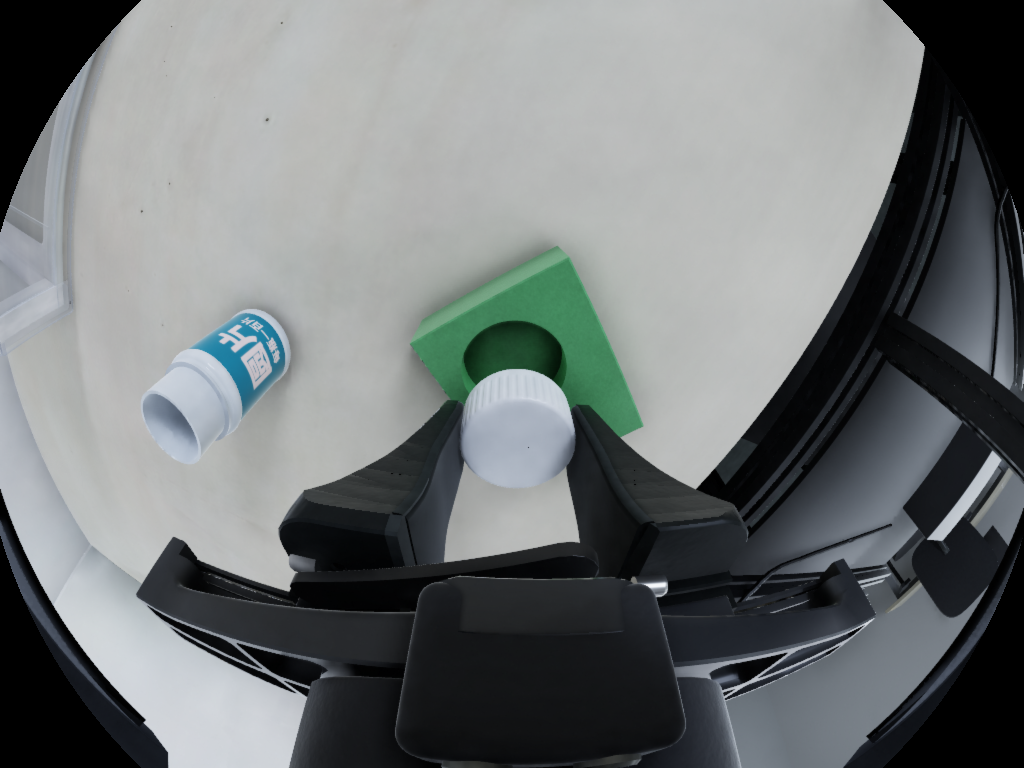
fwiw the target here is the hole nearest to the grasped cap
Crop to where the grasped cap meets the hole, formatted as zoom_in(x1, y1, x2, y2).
zoom_in(420, 280, 650, 510)
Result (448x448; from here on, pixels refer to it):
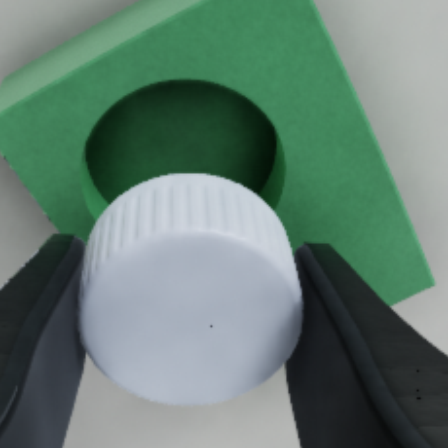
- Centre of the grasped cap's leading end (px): (187, 263)
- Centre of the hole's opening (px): (183, 176)
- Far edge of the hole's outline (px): (190, 261)
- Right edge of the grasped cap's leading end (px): (289, 255)
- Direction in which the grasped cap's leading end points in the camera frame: [-0.02, -0.48, 0.88]
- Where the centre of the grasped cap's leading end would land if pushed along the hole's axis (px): (184, 225)

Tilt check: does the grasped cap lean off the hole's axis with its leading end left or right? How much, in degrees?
1.1° right

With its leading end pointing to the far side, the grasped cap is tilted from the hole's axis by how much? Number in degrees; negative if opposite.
+1.2

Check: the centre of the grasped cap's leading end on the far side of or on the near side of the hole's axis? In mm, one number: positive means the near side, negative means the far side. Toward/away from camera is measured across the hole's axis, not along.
-10.4

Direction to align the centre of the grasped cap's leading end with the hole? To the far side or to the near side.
Near side
